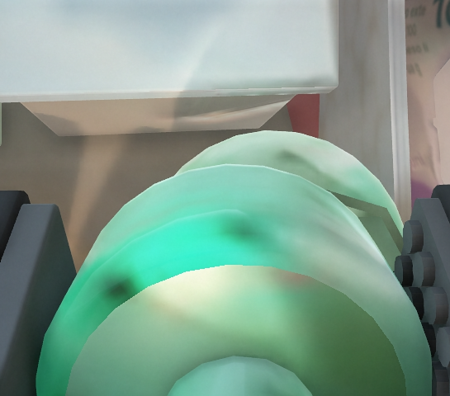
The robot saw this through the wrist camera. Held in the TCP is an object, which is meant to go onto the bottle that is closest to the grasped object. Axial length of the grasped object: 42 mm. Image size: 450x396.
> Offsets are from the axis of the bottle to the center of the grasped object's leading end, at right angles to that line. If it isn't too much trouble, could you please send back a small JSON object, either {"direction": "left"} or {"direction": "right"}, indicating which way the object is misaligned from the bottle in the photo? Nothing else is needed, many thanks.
{"direction": "left"}

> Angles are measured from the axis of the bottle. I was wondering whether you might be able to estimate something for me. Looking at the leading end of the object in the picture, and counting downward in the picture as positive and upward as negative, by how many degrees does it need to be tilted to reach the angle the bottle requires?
+20.3°

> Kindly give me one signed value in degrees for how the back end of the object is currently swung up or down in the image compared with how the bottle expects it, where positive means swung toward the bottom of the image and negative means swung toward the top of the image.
+20.3°

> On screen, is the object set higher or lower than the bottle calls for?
lower

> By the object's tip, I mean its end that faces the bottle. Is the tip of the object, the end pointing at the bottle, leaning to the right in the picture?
Yes

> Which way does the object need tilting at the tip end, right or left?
Left

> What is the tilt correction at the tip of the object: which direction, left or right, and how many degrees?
Left, 6.4°
